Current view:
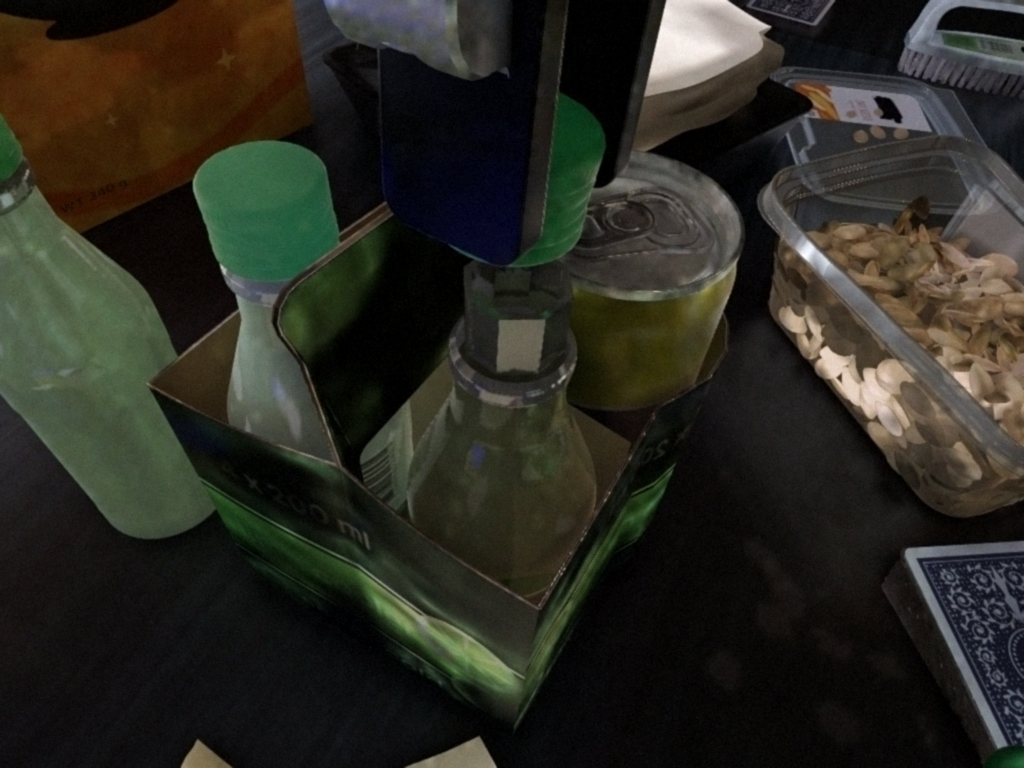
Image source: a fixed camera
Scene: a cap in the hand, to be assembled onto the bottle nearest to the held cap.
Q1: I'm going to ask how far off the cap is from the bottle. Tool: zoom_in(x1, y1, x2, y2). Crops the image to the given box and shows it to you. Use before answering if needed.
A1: zoom_in(350, 110, 630, 390)
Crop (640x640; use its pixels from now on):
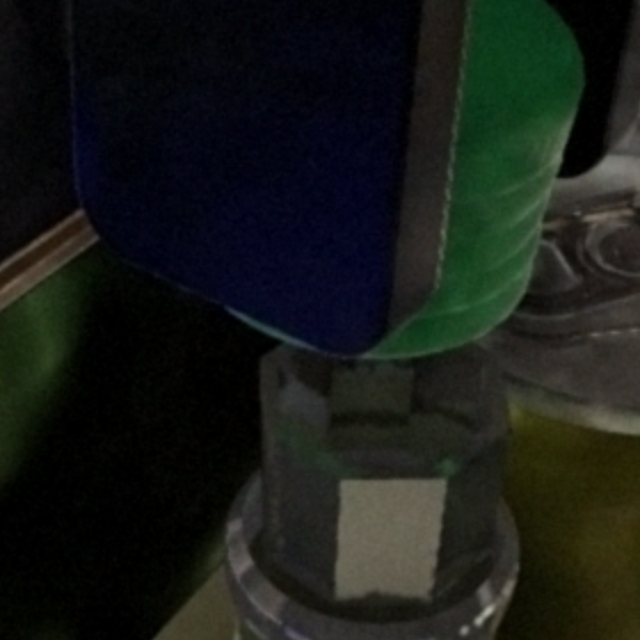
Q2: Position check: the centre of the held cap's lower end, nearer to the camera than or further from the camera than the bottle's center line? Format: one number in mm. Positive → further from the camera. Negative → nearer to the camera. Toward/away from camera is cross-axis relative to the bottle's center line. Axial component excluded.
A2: -0.9
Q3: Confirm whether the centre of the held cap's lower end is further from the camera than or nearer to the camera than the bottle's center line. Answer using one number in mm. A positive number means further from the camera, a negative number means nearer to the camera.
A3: -0.9
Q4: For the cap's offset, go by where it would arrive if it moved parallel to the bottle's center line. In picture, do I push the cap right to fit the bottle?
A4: Yes
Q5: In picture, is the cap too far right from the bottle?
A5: No
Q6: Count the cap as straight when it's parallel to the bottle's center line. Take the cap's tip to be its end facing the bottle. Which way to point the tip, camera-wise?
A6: Away from the camera.
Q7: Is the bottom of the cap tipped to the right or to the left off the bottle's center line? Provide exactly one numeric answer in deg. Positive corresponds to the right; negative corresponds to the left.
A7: -7
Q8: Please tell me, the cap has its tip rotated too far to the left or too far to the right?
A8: Too far to the left.
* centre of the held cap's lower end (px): [344, 254]
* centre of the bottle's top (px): [384, 392]
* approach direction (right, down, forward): [-0.05, 0.63, 0.77]
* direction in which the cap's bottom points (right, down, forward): [-0.18, 0.65, 0.74]
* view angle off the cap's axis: 55 degrees
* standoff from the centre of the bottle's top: 13.5 mm
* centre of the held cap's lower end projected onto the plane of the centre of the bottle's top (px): [337, 396]
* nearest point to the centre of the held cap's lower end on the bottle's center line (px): [395, 250]
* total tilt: 8 degrees
